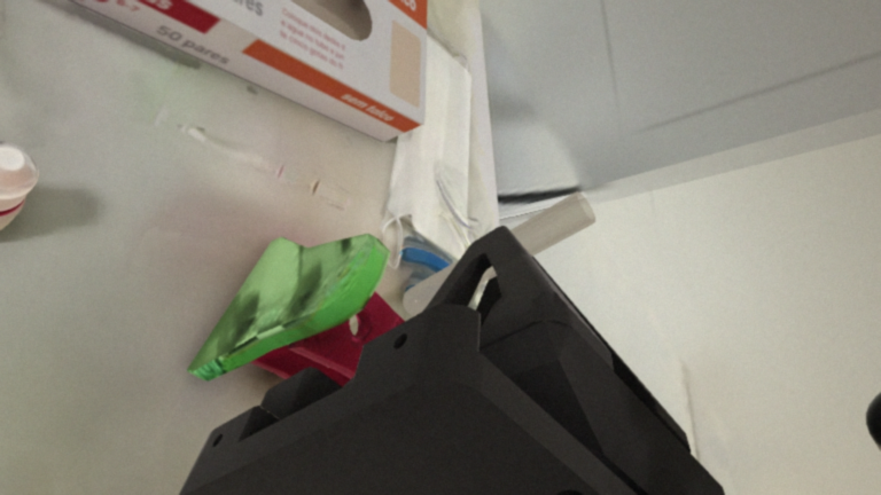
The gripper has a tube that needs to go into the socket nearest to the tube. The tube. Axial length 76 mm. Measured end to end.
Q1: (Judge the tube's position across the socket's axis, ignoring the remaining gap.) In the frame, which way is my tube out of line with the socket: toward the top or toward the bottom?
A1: top
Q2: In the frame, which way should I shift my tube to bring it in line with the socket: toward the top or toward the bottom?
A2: bottom
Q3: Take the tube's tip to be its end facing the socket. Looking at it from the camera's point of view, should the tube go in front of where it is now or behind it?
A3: behind
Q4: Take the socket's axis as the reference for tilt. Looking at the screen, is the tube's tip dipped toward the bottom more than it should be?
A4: Yes
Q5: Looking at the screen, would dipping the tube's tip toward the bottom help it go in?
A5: No
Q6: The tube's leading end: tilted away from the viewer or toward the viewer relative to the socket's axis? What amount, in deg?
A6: toward, 5.8 degrees
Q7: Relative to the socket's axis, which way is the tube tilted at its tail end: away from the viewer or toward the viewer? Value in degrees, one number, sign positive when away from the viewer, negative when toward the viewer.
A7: 5.8
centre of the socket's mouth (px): x=361, y=322
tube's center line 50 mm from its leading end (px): x=516, y=246
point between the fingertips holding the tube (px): x=500, y=248
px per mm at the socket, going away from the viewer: 1.7
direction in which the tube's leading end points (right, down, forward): [-0.75, 0.46, 0.48]
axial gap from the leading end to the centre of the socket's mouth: 0.0370 m
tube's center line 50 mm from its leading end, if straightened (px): x=521, y=289
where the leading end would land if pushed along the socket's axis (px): x=343, y=316
